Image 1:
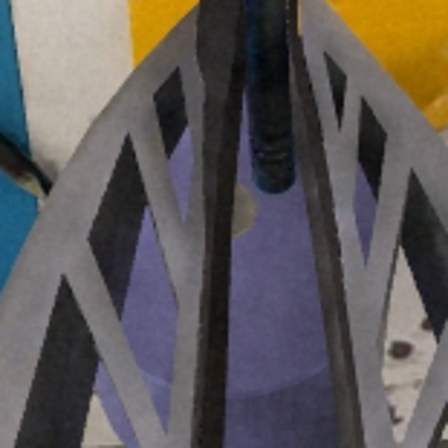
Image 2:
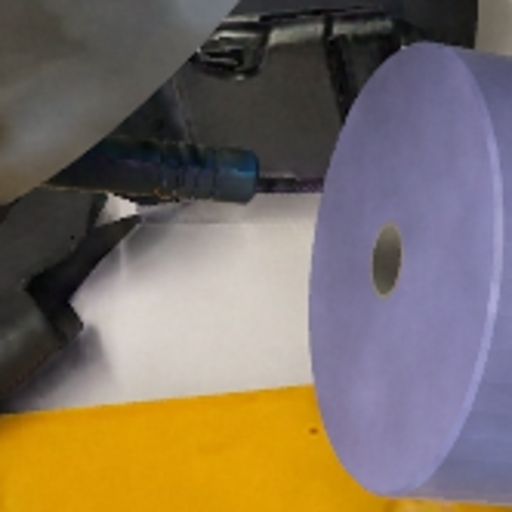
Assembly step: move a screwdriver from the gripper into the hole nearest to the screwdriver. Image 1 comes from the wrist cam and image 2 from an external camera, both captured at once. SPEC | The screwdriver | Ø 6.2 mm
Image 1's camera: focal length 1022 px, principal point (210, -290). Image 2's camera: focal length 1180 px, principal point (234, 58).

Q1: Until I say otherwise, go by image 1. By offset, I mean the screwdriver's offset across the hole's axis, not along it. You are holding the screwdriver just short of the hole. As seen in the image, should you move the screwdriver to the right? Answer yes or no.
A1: No
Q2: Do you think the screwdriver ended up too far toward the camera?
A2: Yes
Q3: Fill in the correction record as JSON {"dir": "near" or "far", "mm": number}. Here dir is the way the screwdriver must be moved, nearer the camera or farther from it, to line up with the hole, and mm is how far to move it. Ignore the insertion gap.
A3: {"dir": "far", "mm": 4.0}
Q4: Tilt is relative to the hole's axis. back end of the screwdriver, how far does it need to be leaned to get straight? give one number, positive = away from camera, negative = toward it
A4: -2.6°
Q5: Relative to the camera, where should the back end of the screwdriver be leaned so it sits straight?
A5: Toward the camera
